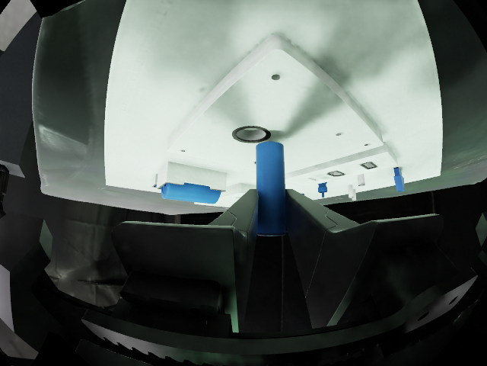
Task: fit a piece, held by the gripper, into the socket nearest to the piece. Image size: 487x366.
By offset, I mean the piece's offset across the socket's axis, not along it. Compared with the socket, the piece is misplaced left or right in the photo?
Right
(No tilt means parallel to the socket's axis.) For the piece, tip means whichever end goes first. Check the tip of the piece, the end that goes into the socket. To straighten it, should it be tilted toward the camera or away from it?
Away from it
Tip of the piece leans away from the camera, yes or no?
No
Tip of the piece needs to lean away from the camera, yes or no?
Yes
